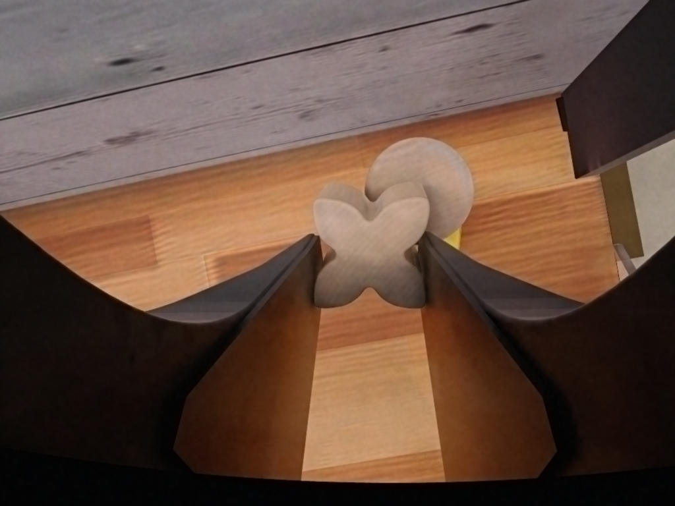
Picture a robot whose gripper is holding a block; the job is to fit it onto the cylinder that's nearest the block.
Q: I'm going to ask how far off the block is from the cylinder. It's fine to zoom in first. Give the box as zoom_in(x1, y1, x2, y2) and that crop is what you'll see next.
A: zoom_in(230, 110, 530, 410)
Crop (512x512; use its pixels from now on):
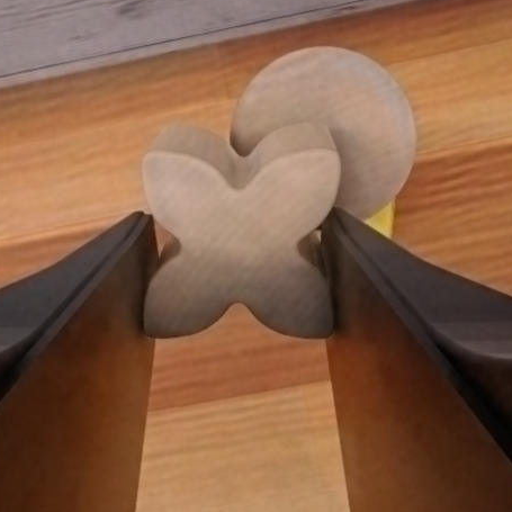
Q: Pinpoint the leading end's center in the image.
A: (243, 204)
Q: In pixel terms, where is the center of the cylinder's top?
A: (322, 138)
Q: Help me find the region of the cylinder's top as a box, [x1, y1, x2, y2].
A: [229, 45, 416, 231]
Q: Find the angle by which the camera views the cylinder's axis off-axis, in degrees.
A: 8
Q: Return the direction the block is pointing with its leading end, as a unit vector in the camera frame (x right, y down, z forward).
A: [0.09, -0.25, 0.96]
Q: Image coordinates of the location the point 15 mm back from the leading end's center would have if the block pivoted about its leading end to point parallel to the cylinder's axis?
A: (238, 197)
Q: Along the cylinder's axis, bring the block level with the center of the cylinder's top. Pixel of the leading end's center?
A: (244, 207)
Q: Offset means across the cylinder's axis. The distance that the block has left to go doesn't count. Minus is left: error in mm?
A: -12 mm
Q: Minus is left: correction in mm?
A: 12 mm
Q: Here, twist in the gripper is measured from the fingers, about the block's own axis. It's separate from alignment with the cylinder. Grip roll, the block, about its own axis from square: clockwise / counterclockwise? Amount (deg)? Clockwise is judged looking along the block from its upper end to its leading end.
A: 1° clockwise
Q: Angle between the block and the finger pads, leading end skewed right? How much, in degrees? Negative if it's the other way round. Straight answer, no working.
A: 1
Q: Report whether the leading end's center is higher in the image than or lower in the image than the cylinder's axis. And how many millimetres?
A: 10 mm lower
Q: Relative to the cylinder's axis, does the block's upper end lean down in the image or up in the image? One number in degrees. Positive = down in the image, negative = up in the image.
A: 16
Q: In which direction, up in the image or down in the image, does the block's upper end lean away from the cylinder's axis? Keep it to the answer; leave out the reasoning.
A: Down
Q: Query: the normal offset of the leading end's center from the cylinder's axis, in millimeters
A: 16
